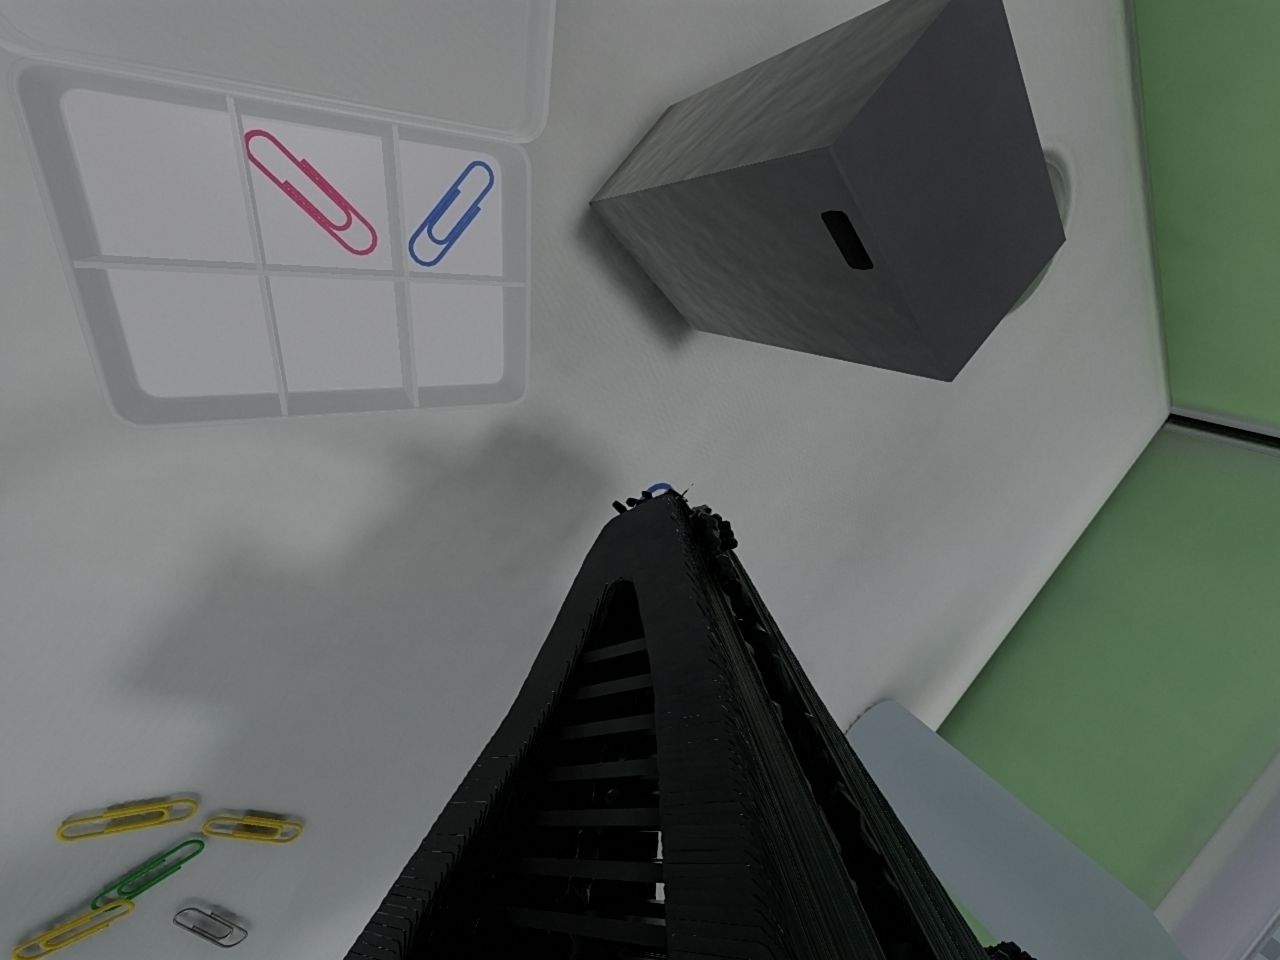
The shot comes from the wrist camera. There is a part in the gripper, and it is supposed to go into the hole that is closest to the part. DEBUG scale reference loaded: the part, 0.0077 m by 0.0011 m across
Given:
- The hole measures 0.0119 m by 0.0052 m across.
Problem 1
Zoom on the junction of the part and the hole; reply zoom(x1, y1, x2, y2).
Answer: zoom(590, 190, 970, 570)
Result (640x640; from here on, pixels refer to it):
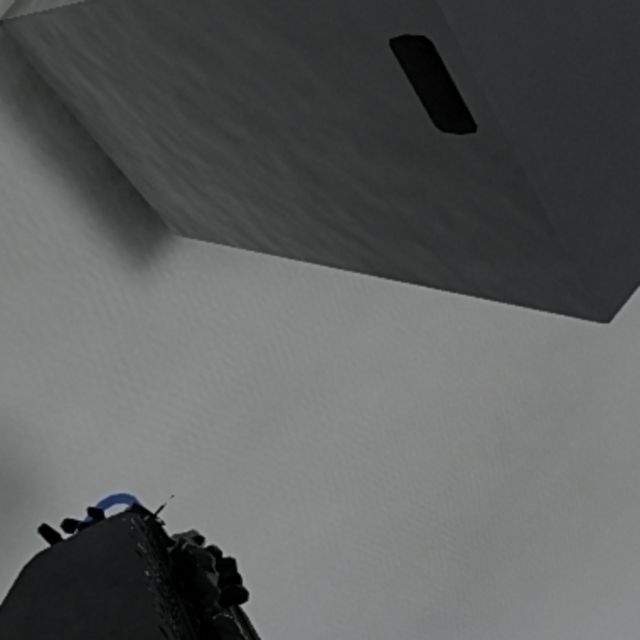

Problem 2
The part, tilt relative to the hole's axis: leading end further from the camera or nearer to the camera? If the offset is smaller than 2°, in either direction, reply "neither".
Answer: Nearer

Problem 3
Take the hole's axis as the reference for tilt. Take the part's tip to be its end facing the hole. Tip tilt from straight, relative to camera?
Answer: 4° toward the camera.

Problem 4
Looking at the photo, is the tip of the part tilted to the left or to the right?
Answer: To the left.

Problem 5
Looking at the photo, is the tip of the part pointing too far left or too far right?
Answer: It's pointing too far left.

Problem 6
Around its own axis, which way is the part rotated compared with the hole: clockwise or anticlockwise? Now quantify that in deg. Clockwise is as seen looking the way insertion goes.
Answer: Clockwise, 10°

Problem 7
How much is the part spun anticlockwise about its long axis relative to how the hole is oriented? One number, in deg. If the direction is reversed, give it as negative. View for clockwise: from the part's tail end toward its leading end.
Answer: -10

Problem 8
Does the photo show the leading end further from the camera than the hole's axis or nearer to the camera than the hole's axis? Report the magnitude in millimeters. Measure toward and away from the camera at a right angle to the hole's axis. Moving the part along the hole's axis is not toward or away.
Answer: Further, 10.8 mm
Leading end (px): [135, 496]
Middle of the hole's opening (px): [433, 86]
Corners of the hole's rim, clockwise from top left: [383, 36], [427, 32], [482, 135], [439, 134]
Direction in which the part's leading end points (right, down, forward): [0.57, -0.82, -0.05]
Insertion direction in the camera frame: [0.63, -0.77, 0.02]
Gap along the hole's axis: 45.9 mm
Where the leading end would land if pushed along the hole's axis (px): [416, 151]
